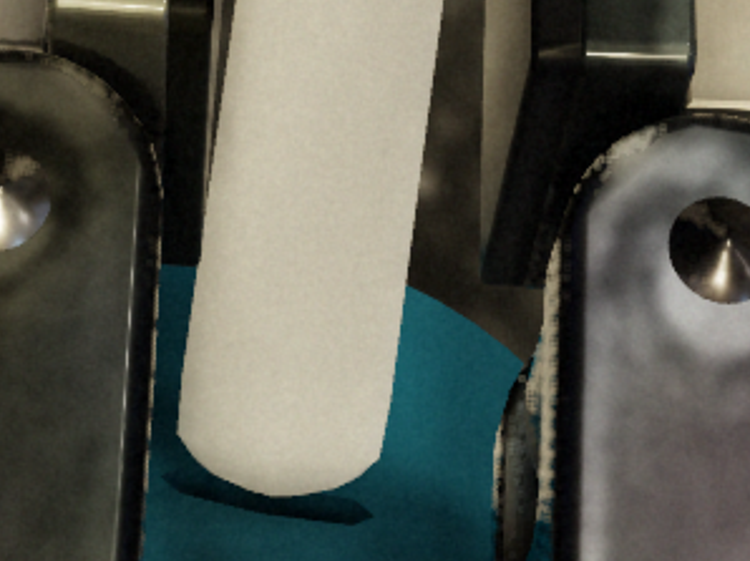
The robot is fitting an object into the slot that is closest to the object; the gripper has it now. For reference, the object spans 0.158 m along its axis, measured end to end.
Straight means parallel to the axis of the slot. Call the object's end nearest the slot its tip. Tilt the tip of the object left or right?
Left
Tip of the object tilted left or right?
Right
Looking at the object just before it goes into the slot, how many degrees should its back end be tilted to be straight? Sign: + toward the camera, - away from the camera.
-14°
